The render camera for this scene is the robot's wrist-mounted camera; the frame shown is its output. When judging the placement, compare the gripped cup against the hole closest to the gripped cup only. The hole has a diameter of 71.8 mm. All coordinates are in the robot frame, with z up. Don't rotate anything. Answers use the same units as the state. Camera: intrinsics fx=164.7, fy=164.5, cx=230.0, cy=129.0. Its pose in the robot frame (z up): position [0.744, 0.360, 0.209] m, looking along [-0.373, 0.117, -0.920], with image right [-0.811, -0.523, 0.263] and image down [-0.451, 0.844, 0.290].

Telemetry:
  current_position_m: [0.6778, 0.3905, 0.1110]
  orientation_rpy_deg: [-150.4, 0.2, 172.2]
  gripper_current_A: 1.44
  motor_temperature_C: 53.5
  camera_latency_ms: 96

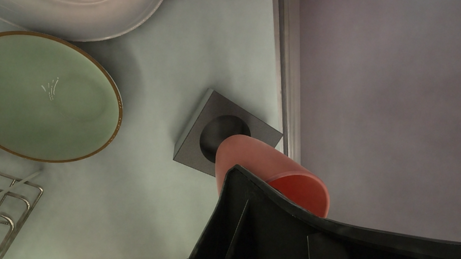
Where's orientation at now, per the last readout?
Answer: [-150.4, 0.2, 172.2]

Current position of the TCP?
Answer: [0.6778, 0.3905, 0.1110]
